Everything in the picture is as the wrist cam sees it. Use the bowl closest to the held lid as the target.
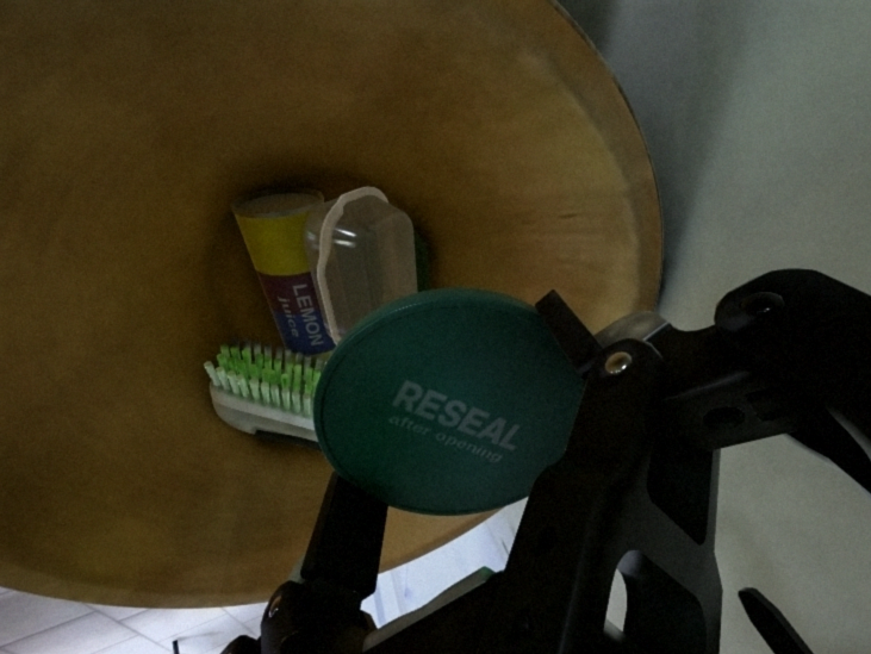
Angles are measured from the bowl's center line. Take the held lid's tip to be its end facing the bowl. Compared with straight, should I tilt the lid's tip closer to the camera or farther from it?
Closer to the camera.
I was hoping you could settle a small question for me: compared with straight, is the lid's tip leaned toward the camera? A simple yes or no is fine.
No
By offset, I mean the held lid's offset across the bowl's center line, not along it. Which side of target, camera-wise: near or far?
Near.
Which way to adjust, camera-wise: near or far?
Far.
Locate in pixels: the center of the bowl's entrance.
(378, 406)
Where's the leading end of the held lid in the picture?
(455, 412)
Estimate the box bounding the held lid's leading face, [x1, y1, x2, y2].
[319, 287, 586, 499]
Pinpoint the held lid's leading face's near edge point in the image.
(424, 290)
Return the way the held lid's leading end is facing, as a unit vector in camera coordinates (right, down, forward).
[-0.06, -0.49, 0.87]
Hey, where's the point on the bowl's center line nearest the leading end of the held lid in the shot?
(404, 487)
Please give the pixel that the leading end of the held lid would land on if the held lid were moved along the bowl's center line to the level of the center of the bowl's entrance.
(416, 340)
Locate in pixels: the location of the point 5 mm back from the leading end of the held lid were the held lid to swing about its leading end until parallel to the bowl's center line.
(461, 423)
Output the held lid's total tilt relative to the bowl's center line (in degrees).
20°
